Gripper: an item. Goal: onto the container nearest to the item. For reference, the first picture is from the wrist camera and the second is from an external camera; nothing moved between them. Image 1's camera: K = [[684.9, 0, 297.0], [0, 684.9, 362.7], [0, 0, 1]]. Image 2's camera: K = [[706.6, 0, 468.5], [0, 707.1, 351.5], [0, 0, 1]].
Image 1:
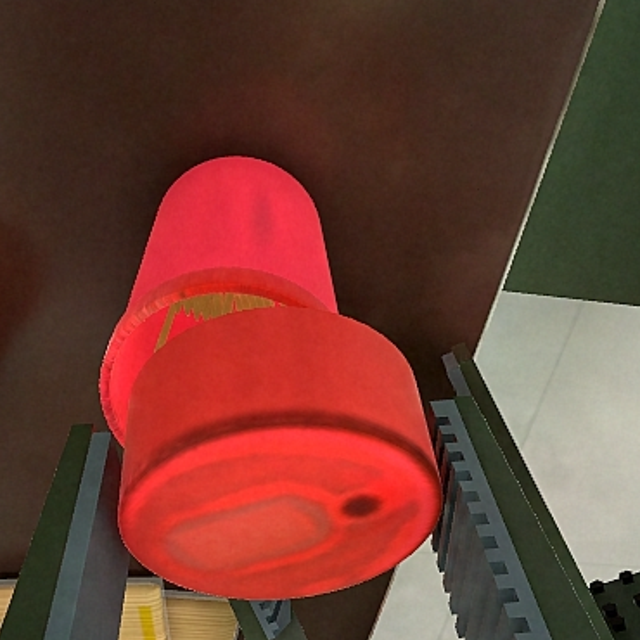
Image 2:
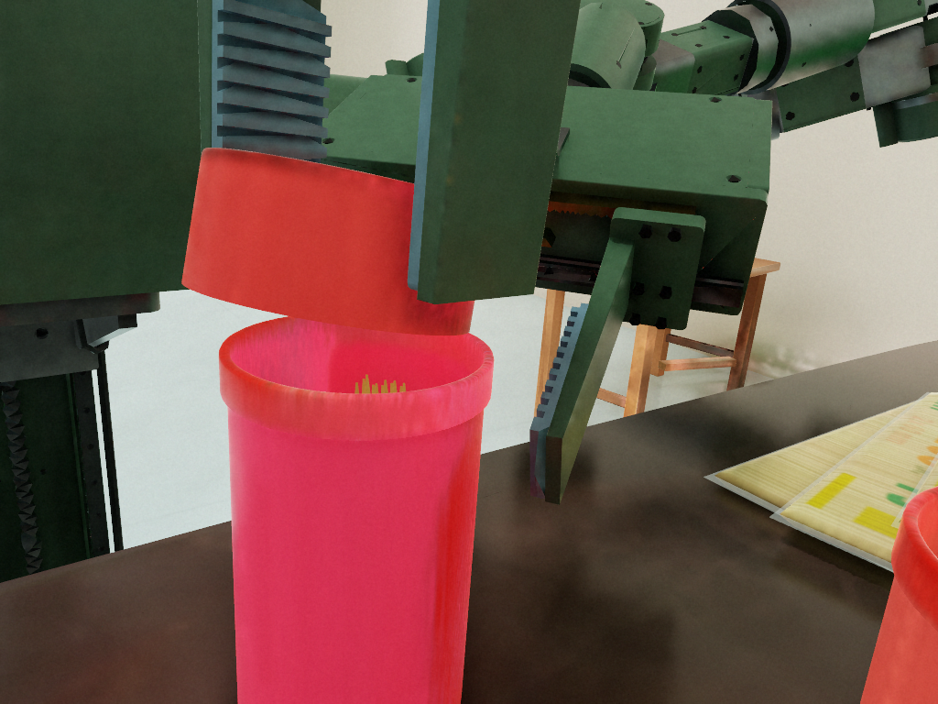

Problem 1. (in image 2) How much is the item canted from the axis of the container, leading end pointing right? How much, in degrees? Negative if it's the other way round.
-8.4

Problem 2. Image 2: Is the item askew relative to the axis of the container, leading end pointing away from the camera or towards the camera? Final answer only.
Towards

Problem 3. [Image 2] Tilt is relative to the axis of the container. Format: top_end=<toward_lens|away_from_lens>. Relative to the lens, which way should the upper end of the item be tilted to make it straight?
top_end=toward_lens

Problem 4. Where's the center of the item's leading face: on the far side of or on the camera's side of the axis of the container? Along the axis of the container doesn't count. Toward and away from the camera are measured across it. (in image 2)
Far side

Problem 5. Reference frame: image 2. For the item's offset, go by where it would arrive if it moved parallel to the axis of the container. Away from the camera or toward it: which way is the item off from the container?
away
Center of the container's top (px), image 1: (230, 400)
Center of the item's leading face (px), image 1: (275, 416)
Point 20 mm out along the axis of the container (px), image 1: (226, 473)
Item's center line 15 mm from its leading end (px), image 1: (280, 486)
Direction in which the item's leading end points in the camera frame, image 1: [-0.08, -0.70, 0.70]
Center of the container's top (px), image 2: (360, 346)
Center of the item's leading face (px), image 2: (331, 304)
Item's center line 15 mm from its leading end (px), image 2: (345, 222)
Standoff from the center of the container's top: 5.9 mm
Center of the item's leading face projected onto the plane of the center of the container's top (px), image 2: (331, 335)
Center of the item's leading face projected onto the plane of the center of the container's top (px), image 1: (274, 397)
